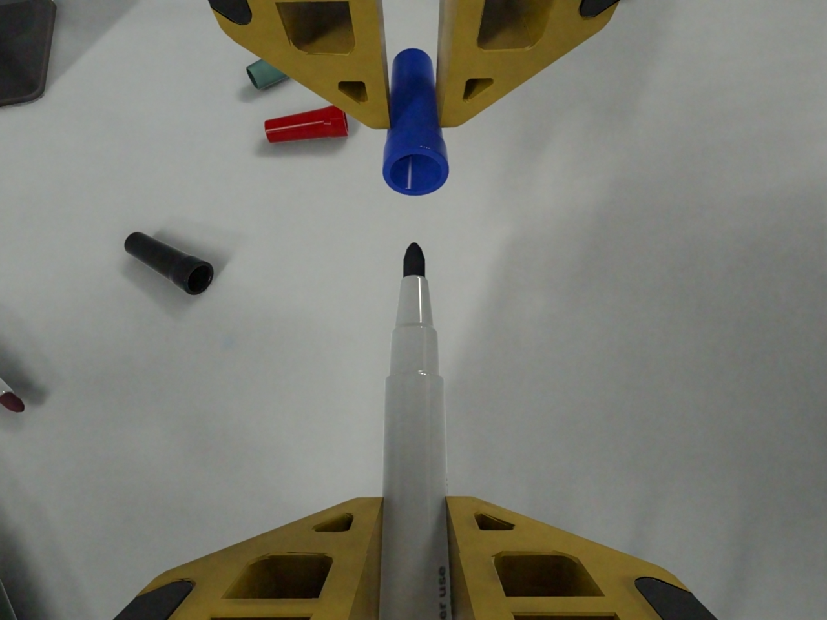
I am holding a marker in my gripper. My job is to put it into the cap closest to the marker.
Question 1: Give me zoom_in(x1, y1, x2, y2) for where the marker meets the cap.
zoom_in(280, 60, 620, 400)
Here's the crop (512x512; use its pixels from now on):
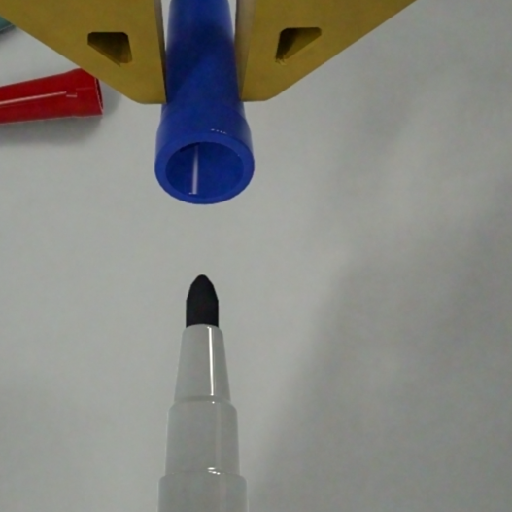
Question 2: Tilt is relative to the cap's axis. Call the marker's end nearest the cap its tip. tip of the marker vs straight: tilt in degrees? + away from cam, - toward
-9°
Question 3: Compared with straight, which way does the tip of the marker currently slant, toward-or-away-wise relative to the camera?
Toward the camera
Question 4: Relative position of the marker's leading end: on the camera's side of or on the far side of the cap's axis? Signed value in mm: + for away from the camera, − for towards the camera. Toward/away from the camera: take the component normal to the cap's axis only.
8.2
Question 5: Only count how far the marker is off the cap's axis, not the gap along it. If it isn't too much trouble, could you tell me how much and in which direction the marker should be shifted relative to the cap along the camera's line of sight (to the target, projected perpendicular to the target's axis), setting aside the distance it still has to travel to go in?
8.2 mm toward the camera
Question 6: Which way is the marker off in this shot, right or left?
It's off to the left.
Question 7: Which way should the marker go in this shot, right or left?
It should go right.
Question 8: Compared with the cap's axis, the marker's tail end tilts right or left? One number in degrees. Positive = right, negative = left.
-1
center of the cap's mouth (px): (204, 171)
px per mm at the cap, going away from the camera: 5.2
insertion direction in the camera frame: [-0.02, -0.87, 0.49]
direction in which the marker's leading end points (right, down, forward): [0.00, -0.94, 0.35]
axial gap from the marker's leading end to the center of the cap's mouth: 11.6 mm
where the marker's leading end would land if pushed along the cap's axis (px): (200, 212)
